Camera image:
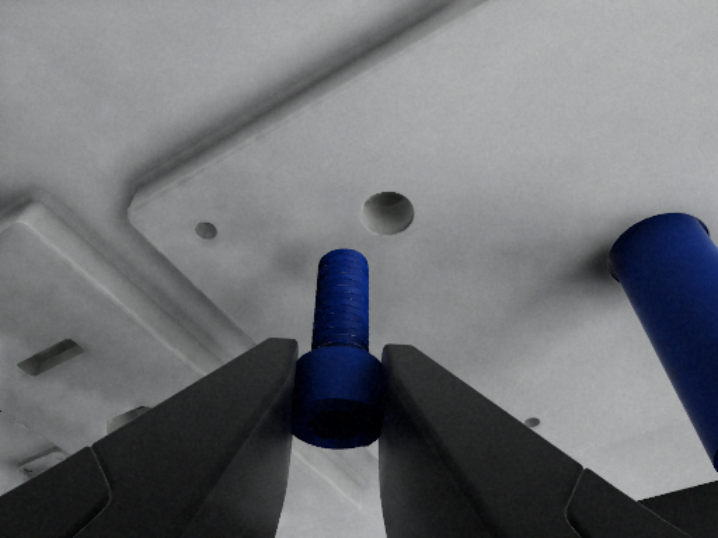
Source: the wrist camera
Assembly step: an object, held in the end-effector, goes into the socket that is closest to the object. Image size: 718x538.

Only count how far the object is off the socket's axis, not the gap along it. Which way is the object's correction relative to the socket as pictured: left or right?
Right

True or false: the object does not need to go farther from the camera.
True

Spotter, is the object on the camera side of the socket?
No

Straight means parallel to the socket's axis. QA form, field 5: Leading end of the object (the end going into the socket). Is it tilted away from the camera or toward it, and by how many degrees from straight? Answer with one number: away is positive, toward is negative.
-5°
